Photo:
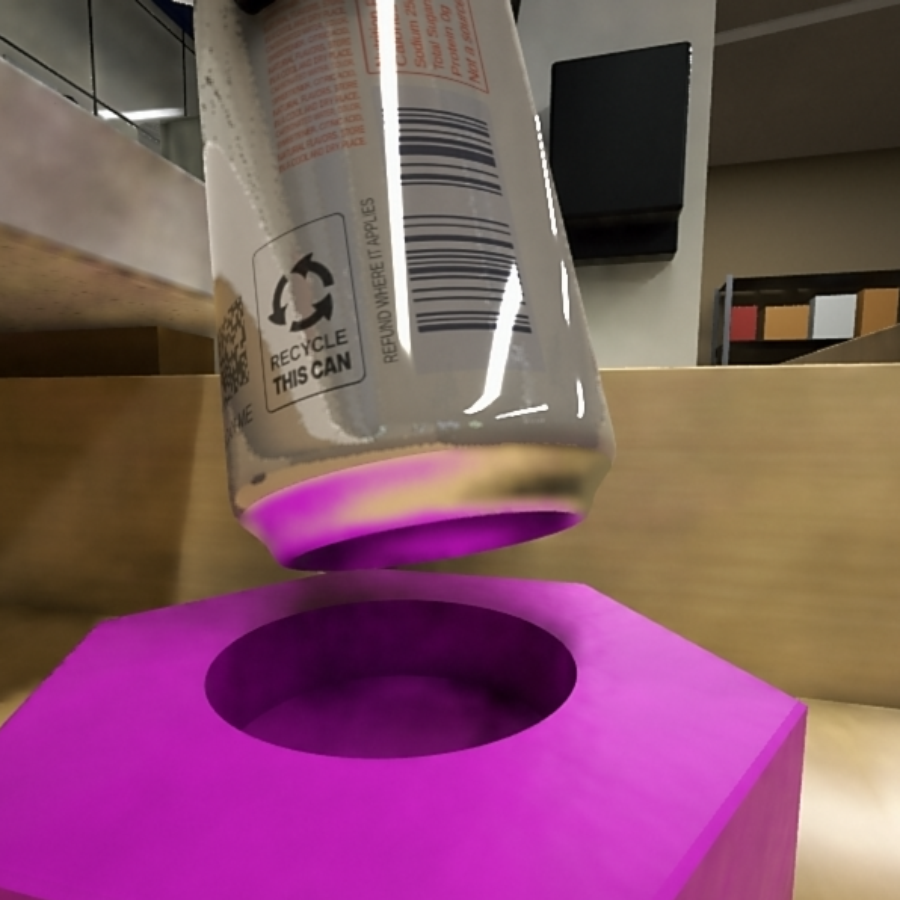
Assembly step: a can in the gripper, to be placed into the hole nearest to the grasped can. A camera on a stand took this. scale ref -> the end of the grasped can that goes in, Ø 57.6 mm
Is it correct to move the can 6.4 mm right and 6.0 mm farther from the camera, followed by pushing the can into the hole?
No. That move goes the wrong way. Swing the can's top 9 deg right and 20 deg closer to the camera, pivoting on its lower end. Shift the can 6.4 mm left and 6.0 mm farther from the camera. Then push it straight in.
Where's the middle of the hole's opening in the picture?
(396, 654)
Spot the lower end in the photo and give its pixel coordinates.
(436, 546)
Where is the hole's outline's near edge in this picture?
(387, 758)
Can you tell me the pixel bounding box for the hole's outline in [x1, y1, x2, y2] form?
[205, 599, 577, 758]
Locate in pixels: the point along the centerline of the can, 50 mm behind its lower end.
(390, 259)
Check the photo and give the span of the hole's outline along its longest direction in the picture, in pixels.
372 px
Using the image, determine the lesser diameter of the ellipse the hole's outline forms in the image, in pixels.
158 px
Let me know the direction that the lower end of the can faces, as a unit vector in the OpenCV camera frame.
[0.16, 0.96, -0.23]
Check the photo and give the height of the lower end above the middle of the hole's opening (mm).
19.6 mm
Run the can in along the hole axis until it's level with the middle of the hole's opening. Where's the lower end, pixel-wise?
(435, 670)
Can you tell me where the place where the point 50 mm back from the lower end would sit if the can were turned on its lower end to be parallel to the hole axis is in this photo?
(438, 200)
